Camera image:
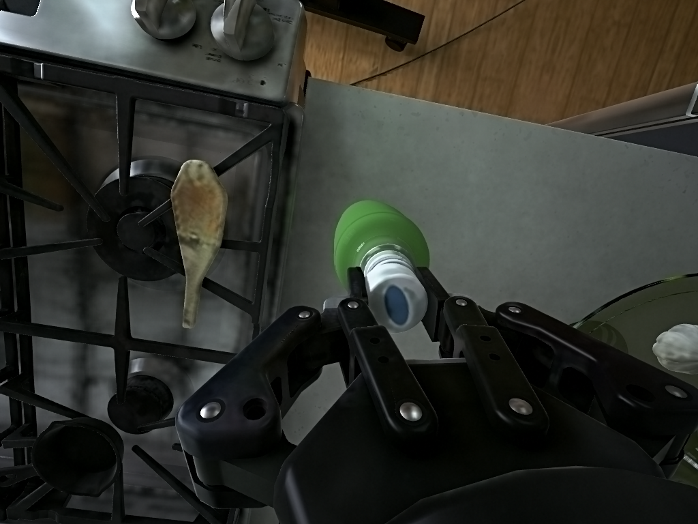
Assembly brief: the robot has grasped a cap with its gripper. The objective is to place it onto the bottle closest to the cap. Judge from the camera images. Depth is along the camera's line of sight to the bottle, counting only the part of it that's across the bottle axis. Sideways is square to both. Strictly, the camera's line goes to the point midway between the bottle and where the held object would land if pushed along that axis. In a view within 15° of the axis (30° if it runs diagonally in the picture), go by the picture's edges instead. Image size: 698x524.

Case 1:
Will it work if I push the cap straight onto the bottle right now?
Not yet. Tilt the cap's rear end 4° nearer to the camera, pivoting on its leading end. Move the cap 0.003 m to the right. Then guide it straight on.
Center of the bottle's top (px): [393, 284]
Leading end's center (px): [389, 291]
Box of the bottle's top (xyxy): [368, 260, 418, 307]
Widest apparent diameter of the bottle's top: 50 px
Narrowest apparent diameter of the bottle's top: 46 px
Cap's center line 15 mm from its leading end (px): [395, 303]
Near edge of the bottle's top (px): [383, 262]
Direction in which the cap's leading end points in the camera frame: [-0.07, -0.30, 0.95]
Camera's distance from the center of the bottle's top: 17.3 cm
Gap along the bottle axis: 0.007 m
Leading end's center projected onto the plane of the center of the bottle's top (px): [388, 287]
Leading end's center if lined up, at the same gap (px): [395, 288]
